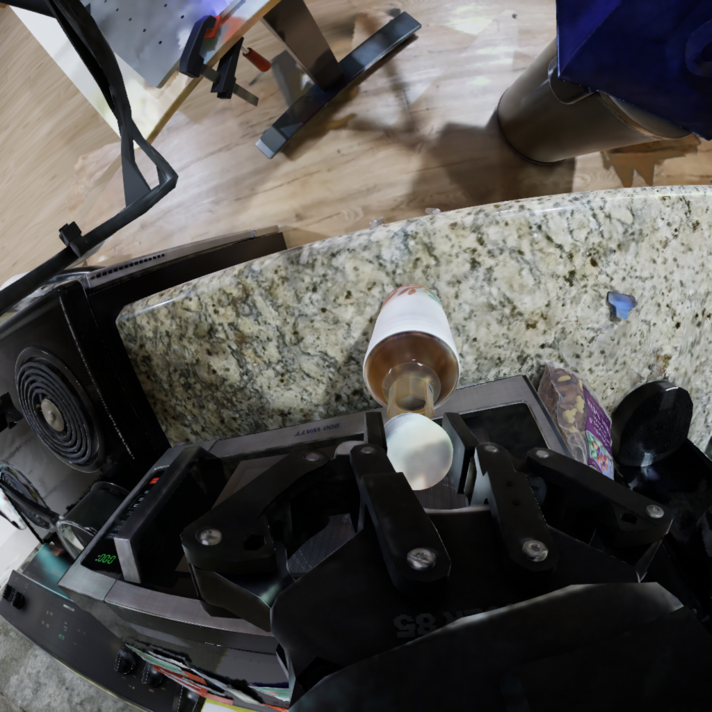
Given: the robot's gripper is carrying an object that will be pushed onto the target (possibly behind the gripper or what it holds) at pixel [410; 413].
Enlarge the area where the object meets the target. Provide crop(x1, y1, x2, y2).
crop(340, 370, 490, 520)
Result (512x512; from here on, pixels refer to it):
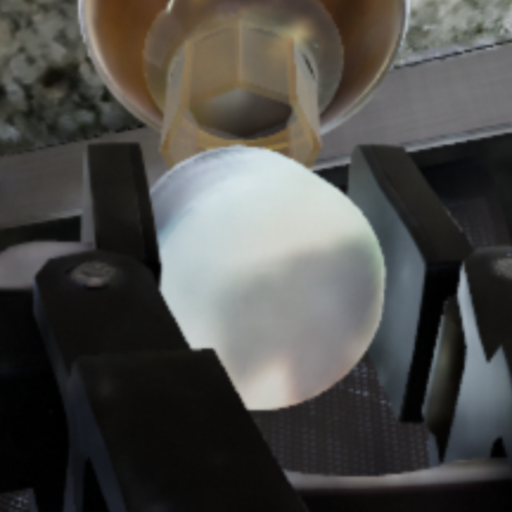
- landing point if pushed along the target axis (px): (238, 148)
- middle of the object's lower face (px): (235, 254)
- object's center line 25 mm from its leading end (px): (267, 307)
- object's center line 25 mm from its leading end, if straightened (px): (231, 375)
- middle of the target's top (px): (240, 149)
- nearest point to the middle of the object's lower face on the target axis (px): (238, 256)

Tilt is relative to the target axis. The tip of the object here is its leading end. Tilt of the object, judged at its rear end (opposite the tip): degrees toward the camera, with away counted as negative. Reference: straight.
22°

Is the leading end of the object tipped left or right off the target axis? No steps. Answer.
left

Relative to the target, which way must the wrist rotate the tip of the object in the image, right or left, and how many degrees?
Right, 9 degrees
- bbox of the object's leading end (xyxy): [126, 145, 342, 358]
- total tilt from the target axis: 23 degrees
